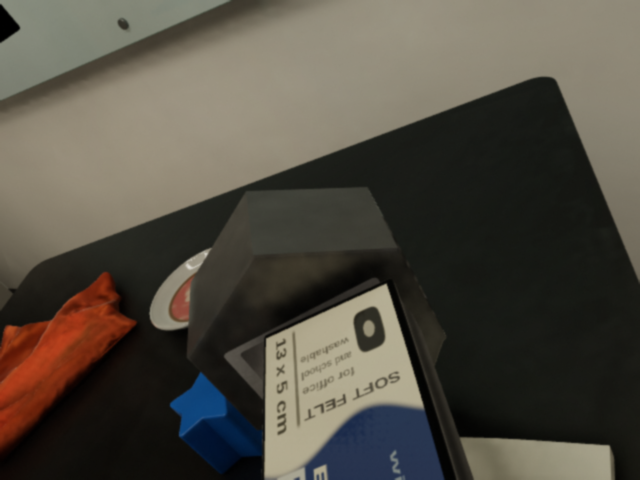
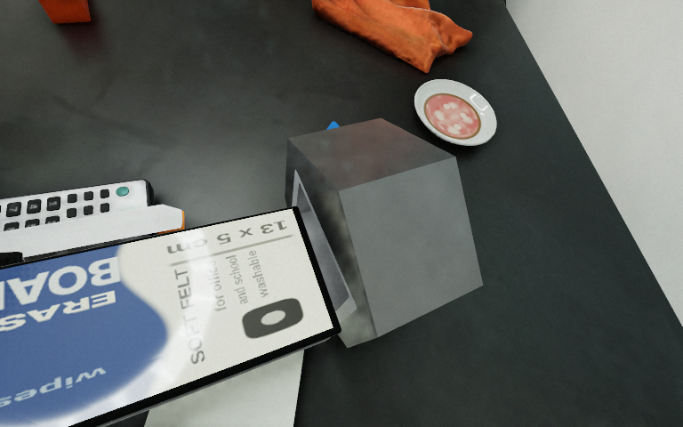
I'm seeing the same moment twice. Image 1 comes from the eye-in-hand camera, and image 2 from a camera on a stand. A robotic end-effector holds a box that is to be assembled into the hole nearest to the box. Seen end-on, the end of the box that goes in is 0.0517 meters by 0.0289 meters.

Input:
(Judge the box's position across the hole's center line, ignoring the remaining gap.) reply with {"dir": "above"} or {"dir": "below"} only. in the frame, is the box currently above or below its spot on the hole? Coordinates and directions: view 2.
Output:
{"dir": "below"}
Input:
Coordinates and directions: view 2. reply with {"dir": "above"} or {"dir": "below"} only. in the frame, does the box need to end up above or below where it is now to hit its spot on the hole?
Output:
{"dir": "above"}
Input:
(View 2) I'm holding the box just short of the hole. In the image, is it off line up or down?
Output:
down
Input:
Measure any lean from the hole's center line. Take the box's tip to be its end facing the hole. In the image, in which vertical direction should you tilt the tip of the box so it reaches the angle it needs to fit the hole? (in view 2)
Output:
Up
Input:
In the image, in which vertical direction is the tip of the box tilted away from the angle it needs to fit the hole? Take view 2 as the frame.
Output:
Down
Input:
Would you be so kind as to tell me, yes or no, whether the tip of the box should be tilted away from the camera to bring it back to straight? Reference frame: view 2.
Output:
No
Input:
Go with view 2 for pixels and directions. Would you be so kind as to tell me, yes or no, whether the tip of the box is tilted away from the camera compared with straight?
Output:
Yes
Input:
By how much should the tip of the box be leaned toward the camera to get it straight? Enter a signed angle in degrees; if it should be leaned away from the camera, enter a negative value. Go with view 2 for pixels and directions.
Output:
3°
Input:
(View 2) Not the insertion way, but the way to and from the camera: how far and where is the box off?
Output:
12.5 mm too close to the camera
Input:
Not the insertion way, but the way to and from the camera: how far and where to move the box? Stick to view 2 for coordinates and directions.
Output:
12.5 mm farther from the camera
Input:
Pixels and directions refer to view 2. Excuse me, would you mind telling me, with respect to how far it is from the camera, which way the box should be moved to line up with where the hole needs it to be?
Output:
Farther from the camera
